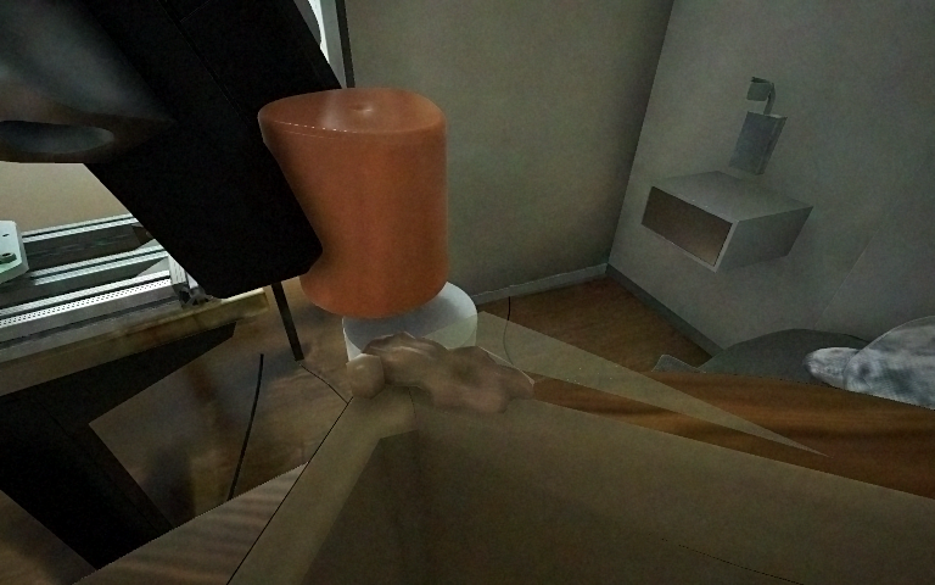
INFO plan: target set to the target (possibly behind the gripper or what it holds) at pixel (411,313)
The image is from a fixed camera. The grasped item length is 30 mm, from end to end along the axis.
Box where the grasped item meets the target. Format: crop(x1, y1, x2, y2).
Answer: crop(110, 0, 480, 370)
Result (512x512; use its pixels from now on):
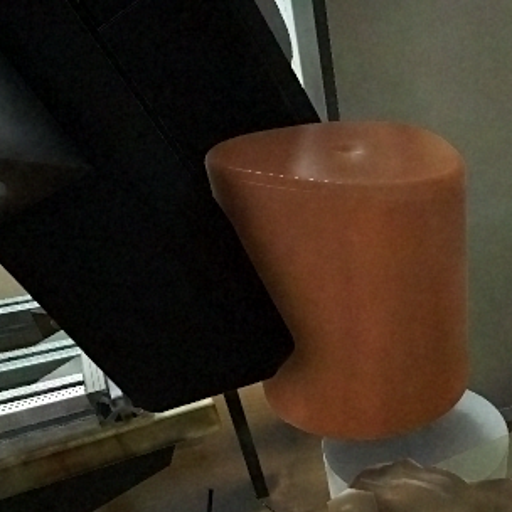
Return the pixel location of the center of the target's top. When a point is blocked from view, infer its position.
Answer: (417, 432)
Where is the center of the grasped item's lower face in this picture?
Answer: (369, 375)
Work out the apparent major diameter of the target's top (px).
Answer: 187
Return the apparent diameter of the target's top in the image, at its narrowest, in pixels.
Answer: 120
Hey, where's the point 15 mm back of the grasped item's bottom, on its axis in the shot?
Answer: (359, 275)
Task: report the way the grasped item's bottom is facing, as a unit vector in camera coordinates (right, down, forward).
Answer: [-0.06, 0.79, 0.62]
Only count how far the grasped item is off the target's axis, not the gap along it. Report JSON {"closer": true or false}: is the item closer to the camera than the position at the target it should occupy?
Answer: {"closer": false}
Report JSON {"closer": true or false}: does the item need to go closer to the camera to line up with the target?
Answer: {"closer": true}
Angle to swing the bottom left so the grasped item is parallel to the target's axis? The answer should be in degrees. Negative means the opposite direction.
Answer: 0
